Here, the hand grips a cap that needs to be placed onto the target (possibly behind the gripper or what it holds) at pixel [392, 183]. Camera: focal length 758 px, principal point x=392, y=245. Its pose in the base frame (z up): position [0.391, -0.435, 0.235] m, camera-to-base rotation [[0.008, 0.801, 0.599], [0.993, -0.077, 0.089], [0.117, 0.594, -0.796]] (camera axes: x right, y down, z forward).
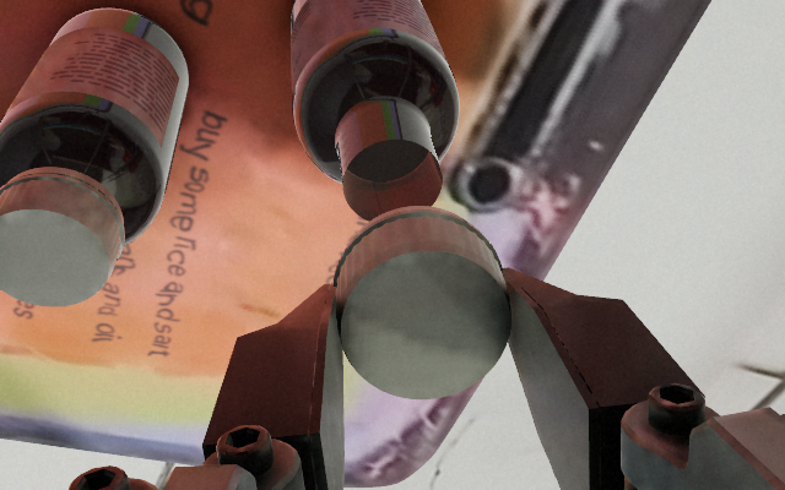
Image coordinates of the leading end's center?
x=416, y=277
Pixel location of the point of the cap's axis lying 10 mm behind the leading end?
x=421, y=303
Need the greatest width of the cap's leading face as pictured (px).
157
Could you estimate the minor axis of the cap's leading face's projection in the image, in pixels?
140
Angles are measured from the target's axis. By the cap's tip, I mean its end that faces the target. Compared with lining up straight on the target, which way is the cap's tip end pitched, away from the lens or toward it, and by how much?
Away from the lens, 14°
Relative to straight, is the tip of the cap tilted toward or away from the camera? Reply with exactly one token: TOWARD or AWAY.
AWAY
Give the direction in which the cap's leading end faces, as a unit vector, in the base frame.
[0.23, 0.06, -0.97]
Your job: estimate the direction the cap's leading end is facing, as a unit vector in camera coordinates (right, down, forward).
[-0.06, -0.40, 0.92]
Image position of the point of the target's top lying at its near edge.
x=383, y=140
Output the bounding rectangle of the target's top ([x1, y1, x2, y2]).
[342, 139, 442, 225]
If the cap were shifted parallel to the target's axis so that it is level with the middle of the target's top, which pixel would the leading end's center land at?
x=395, y=185
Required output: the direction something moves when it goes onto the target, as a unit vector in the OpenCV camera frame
[-0.12, -0.59, 0.80]
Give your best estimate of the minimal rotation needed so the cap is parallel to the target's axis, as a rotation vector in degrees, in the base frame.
[-3, 13, 0]
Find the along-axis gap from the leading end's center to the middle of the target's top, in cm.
3.19
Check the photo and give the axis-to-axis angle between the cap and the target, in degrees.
14
